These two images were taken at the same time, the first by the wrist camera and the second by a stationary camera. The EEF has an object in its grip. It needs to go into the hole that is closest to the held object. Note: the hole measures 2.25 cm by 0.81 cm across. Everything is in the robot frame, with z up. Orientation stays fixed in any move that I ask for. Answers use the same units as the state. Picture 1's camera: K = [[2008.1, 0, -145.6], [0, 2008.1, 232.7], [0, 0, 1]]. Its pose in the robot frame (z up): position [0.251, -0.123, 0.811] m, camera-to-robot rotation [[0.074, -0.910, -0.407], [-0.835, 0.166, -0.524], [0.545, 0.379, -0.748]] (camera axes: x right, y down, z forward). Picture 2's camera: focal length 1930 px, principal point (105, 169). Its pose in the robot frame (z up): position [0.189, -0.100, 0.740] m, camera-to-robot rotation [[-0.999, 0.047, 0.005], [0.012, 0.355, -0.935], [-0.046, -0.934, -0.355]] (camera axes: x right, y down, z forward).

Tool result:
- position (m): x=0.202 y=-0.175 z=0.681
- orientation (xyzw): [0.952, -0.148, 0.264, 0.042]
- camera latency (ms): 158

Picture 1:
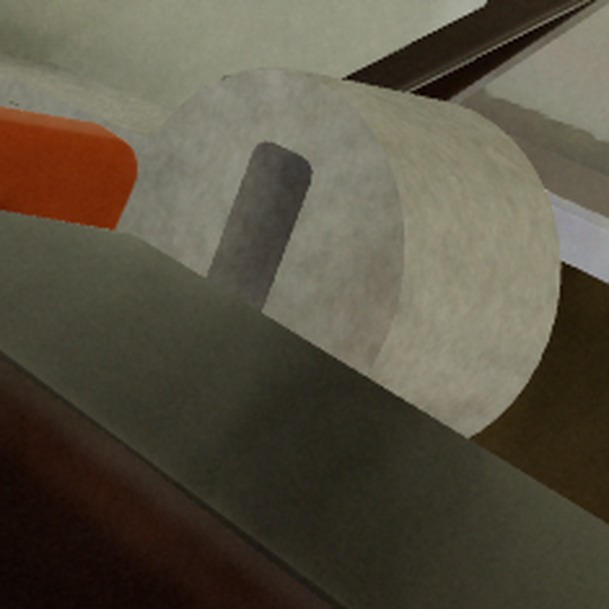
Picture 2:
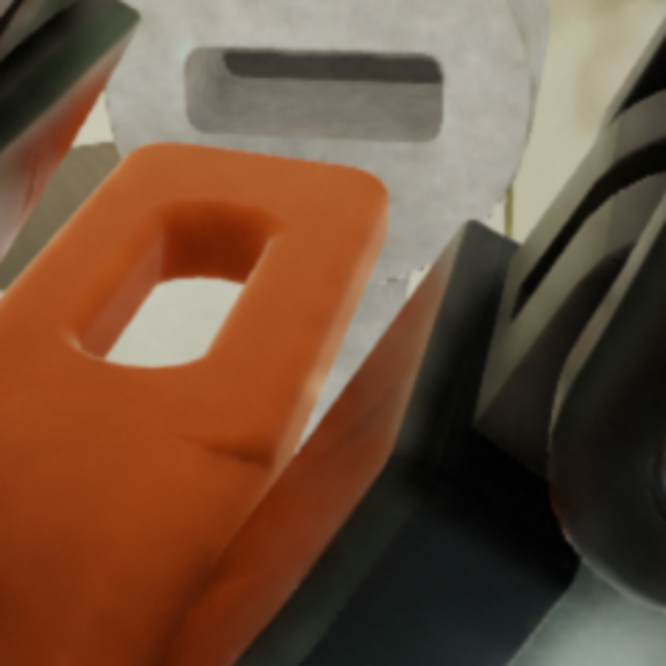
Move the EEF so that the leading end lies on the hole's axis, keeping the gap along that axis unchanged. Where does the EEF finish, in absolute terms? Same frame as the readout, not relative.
x=0.202 y=-0.175 z=0.681
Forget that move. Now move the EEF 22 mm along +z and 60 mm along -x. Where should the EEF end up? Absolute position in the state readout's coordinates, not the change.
x=0.142 y=-0.175 z=0.703
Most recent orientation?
[0.952, -0.148, 0.264, 0.042]
